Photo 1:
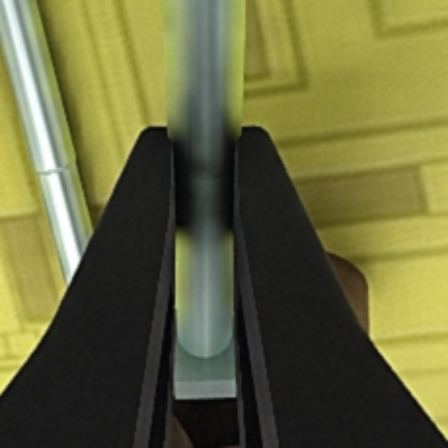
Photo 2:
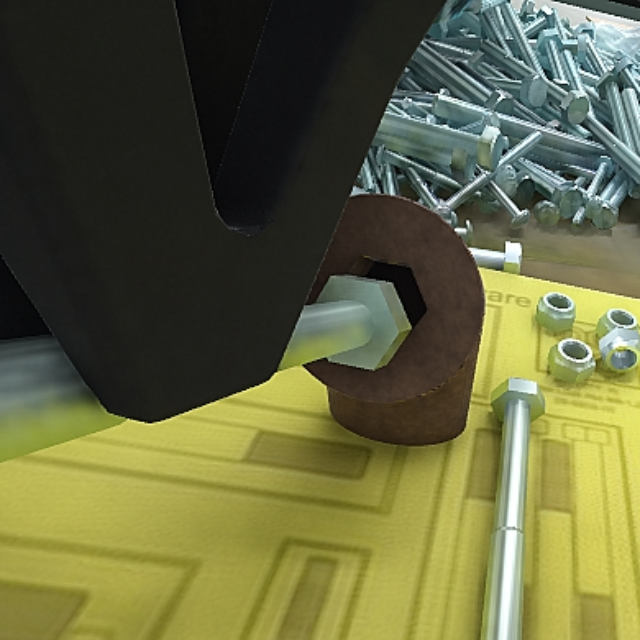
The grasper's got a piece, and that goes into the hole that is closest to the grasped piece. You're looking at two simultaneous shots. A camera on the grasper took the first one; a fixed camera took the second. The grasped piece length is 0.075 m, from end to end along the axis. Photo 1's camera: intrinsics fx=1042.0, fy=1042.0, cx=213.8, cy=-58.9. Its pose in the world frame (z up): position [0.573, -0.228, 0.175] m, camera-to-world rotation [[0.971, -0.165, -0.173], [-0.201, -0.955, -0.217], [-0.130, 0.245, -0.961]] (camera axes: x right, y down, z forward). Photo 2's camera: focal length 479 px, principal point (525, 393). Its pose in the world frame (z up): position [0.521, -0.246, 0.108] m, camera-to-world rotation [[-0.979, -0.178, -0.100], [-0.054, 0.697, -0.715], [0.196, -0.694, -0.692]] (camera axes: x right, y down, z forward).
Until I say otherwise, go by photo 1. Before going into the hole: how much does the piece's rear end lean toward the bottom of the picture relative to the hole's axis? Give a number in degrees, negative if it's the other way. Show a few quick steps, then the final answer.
Leading end at (204, 352)
50 mm back along its center line: (204, 96)
If it were straight, that would be at (75, 162)
The difference has a component of 60.0 px toward the top of the picture
At about 8.96 px/mm, that's 60.0 / 8.96 = 6.7 mm
Its rear end leans asin(6.7 / 50) = 8° that way, so its leading end points toward the bottom of the picture
So: -8

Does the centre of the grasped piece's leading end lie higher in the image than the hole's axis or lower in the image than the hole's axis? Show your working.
Leading end at (204, 352), hole at (217, 389)
Gap along the axis ≈ 5.8 mm
Pushed straight in, it lands at (215, 367)
Its miss has a component of 22.0 px toward the top of the picture
Scale that way ≈ 7.72 px/mm
Offset = 22.0 / 7.72 = 2.8 mm
So: Higher

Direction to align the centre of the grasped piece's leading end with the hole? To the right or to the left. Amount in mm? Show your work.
Leading end at (204, 352), hole at (217, 389)
Gap along the axis ≈ 5.8 mm
Pushed straight in, it lands at (215, 367)
Its miss has a component of 1.9 px to the left
Scale that way ≈ 7.34 px/mm
Offset = 1.9 / 7.34 = 0.3 mm
So: Right, 0.3 mm

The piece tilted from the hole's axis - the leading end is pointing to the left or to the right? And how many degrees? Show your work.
Leading end at (204, 352)
50 mm back along its center line: (204, 96)
If it were straight, that would be at (75, 162)
The difference has a component of 120.7 px to the right
At about 9.99 px/mm, that's 120.7 / 9.99 = 12.1 mm
Its rear end leans asin(12.1 / 50) = 14° that way, so its leading end points to the left
So: Left, 14 degrees

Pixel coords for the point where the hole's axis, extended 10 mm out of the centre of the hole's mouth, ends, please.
(198, 362)

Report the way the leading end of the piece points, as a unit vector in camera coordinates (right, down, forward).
[0.00, 0.76, 0.65]

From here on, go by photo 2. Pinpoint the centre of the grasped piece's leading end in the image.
(370, 319)

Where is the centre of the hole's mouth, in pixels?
(379, 302)

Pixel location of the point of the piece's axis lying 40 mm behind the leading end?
(121, 374)

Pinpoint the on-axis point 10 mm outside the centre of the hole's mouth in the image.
(364, 301)

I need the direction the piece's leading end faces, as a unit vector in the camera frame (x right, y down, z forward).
[0.20, -0.26, 0.95]

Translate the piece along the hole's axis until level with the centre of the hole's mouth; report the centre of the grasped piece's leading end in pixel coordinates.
(378, 318)
